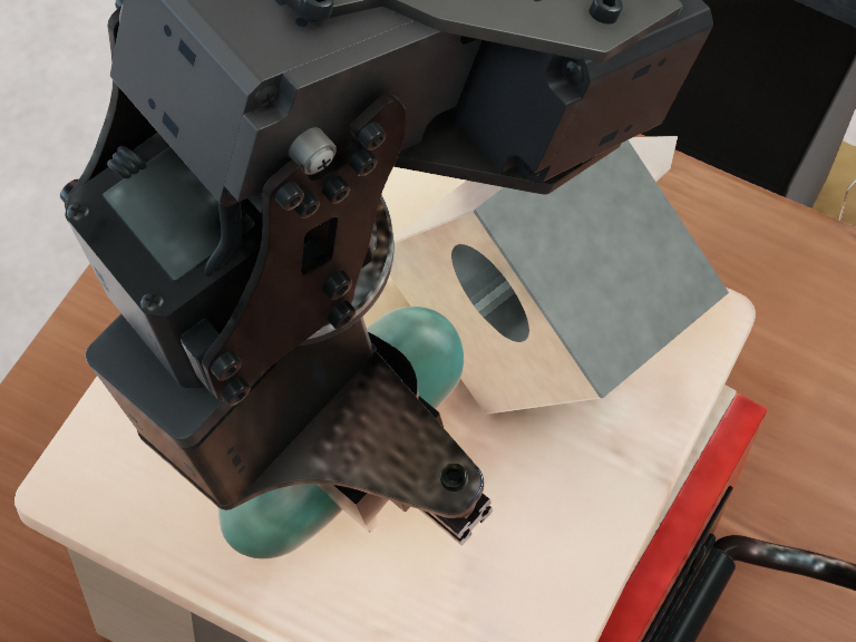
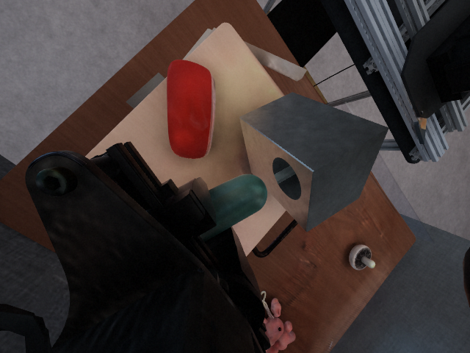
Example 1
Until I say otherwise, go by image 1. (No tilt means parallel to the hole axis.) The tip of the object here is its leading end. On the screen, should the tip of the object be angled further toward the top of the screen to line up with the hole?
No
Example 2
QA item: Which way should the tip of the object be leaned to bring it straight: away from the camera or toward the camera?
The tip should be leaned 10° away from the camera.
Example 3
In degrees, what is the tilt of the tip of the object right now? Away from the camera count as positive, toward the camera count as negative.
-10°
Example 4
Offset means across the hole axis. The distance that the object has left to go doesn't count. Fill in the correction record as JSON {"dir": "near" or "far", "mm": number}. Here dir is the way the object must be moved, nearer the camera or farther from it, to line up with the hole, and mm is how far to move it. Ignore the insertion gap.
{"dir": "near", "mm": 3.6}
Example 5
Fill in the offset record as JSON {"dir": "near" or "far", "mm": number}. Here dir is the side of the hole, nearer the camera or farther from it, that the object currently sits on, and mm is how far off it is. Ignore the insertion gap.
{"dir": "far", "mm": 3.6}
